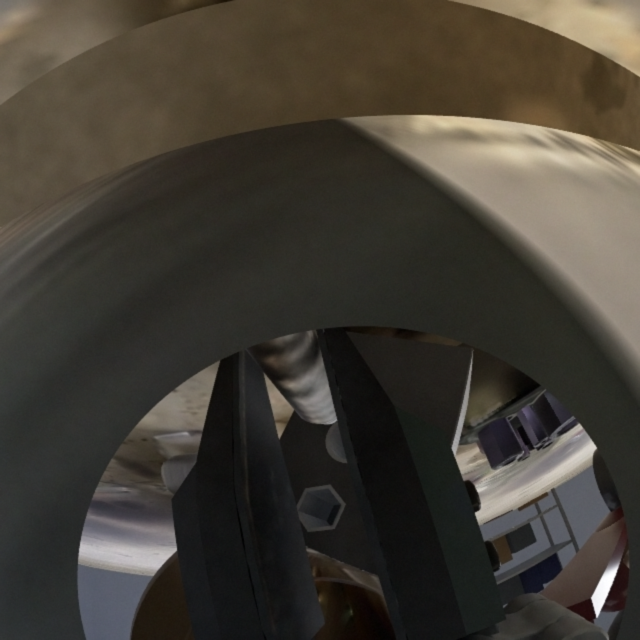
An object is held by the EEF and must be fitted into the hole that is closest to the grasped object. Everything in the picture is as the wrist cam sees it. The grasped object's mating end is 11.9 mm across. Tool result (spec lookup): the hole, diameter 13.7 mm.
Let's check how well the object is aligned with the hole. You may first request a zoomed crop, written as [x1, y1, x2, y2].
[230, 330, 440, 540]
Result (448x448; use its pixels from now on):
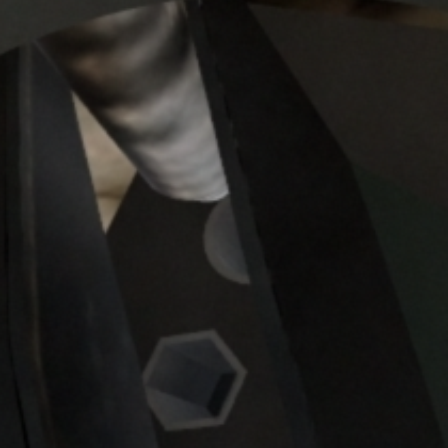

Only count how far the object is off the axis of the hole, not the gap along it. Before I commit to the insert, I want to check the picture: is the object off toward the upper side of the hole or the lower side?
It's off toward the lower side in the picture.

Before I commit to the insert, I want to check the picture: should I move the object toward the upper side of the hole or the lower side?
Move it toward the upper side in the picture.
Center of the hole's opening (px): [256, 232]
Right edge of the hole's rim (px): [301, 224]
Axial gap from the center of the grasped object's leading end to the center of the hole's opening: 2.4 cm
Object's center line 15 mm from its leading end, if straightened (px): [166, 117]
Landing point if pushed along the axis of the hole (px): [263, 247]
